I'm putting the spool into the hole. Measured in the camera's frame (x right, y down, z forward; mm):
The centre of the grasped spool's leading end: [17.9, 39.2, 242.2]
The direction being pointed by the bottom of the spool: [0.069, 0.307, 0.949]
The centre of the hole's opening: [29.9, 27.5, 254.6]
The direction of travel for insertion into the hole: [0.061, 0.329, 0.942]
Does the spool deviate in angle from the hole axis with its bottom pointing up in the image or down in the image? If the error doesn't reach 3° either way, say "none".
none
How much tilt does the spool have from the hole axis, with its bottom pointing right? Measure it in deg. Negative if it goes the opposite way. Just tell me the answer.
0
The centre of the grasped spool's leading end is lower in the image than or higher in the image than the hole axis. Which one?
Lower
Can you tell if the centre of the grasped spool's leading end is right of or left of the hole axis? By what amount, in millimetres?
Left, 12 mm
